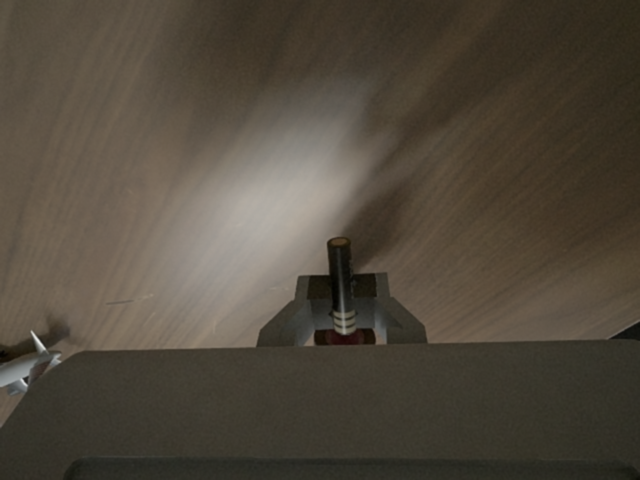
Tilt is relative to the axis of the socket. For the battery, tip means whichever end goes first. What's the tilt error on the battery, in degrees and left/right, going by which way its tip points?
6.8° right
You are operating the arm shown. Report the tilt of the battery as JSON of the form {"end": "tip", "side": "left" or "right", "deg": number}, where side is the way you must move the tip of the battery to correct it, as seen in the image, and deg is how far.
{"end": "tip", "side": "left", "deg": 6.8}
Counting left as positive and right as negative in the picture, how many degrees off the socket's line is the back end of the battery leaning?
6.8°
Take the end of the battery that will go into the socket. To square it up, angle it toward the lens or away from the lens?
Away from the lens
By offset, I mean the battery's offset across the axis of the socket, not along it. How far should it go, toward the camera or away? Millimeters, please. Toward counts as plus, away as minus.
-3.6 mm
